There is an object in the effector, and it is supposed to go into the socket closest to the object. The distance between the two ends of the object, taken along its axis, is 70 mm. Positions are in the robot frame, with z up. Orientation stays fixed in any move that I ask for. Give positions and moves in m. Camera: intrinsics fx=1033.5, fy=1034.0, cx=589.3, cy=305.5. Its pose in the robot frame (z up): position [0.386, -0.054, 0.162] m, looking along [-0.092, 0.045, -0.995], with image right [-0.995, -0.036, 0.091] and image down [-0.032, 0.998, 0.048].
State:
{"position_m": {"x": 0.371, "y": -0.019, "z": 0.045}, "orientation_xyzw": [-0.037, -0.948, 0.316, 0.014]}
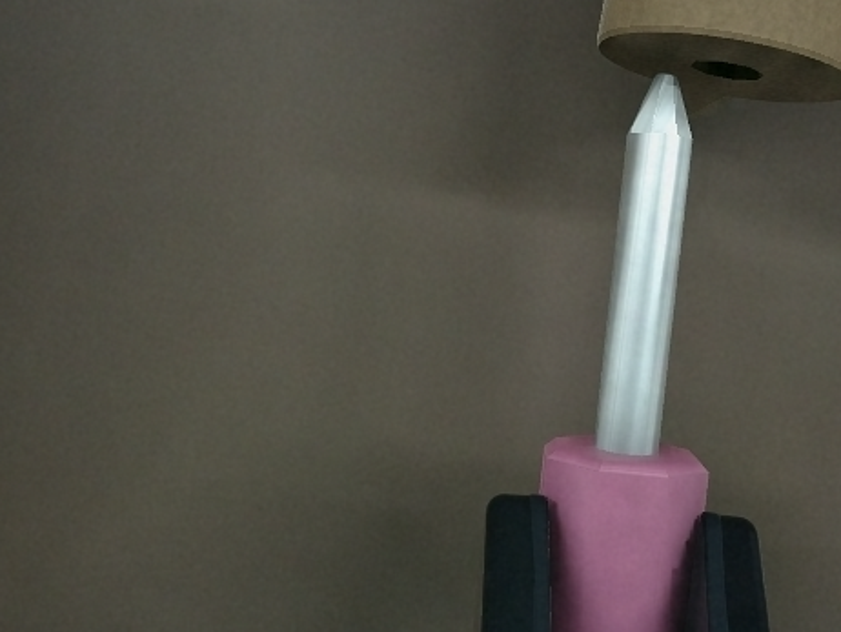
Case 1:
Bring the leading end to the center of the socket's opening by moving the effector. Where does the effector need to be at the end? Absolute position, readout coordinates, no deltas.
{"x": 0.364, "y": -0.020, "z": 0.043}

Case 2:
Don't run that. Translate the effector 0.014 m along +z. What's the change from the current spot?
{"x": 0.000, "y": 0.000, "z": 0.014}
